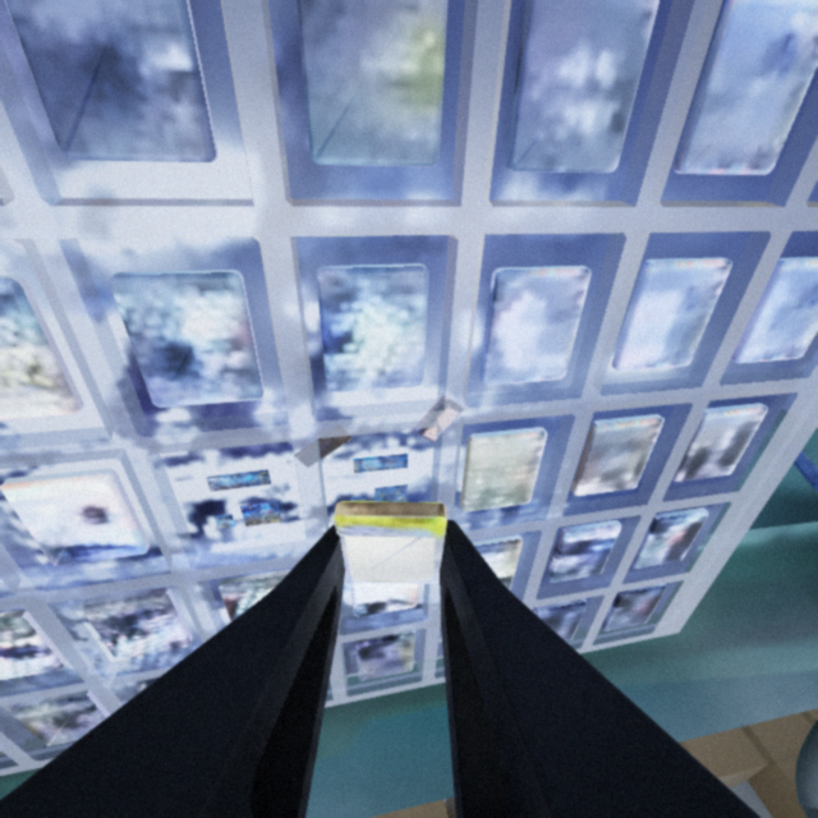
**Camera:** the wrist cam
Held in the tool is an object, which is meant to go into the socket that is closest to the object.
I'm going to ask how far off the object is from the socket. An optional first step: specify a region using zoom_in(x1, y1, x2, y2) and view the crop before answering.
zoom_in(200, 330, 540, 670)
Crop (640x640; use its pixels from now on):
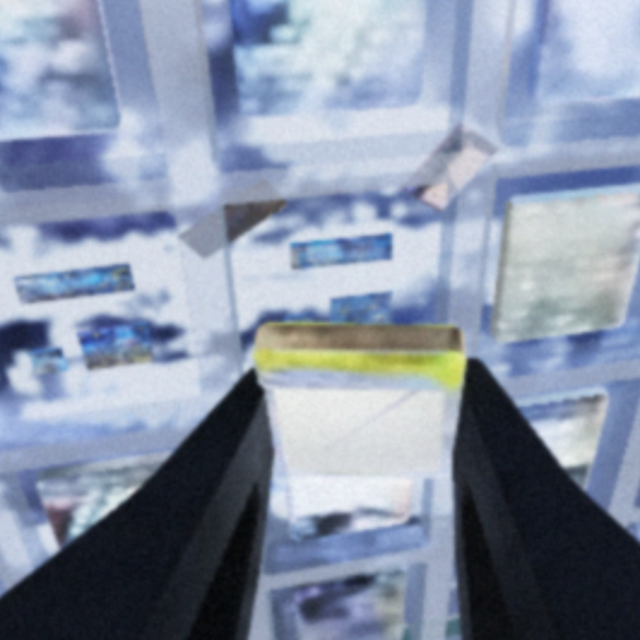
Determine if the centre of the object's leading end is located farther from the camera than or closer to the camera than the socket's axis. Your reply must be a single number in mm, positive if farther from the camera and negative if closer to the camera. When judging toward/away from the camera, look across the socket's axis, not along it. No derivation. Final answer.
-5
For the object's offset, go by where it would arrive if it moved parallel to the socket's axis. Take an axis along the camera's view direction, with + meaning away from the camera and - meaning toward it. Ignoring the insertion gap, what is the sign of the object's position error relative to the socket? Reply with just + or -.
-
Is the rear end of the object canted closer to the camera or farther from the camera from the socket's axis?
farther
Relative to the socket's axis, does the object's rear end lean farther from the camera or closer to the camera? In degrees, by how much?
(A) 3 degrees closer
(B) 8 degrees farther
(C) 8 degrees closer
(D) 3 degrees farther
B
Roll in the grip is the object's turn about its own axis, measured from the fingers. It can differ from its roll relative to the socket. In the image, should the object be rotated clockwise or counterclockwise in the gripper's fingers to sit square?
clockwise
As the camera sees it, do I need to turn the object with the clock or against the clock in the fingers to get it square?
with
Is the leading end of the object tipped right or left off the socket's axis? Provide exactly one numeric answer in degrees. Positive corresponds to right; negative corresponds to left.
13
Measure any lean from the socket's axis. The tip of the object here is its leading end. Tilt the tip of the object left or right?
Left
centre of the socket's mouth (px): (343, 307)
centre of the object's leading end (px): (364, 389)
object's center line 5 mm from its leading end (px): (363, 422)
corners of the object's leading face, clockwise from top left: (256, 318), (465, 321), (454, 446), (283, 444)
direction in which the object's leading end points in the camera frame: [0.02, -0.67, 0.74]
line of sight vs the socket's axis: 44 degrees
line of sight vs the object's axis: 59 degrees
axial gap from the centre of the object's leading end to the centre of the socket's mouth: 22 mm
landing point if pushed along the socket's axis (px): (342, 284)
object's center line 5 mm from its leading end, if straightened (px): (371, 418)
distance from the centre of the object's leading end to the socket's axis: 5 mm
